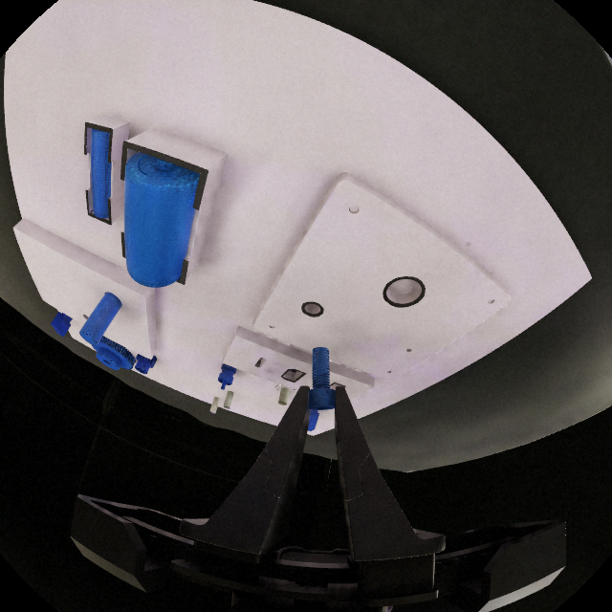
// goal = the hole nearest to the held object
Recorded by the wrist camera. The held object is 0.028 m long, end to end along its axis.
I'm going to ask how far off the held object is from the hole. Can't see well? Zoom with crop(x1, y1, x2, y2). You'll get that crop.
crop(260, 280, 400, 420)
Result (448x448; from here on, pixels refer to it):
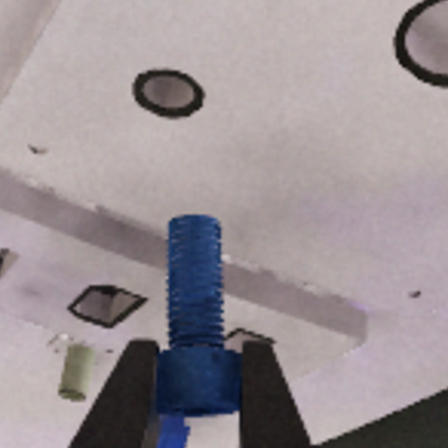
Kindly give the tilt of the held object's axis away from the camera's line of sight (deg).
69°
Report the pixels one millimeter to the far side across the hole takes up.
3.9
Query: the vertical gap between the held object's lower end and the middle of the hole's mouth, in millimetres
25 mm
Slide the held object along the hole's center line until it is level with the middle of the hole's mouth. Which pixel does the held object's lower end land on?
(211, 97)
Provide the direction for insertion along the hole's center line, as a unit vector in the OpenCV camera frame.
[0.15, -0.74, 0.66]
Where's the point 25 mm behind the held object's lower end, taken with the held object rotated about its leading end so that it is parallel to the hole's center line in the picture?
(172, 378)
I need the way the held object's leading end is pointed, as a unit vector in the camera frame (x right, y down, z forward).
[0.00, -0.86, 0.51]
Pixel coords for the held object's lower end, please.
(194, 224)
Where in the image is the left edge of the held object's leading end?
(166, 224)
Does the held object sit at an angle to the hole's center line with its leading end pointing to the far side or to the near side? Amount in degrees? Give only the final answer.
near side, 10°
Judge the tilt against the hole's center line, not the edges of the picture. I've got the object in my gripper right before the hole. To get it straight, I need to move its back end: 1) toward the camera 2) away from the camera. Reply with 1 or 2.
1
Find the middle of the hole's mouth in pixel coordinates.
(168, 94)
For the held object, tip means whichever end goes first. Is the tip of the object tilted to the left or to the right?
The tip is tilted to the left.
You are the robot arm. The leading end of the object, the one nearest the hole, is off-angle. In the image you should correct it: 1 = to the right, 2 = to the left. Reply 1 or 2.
1
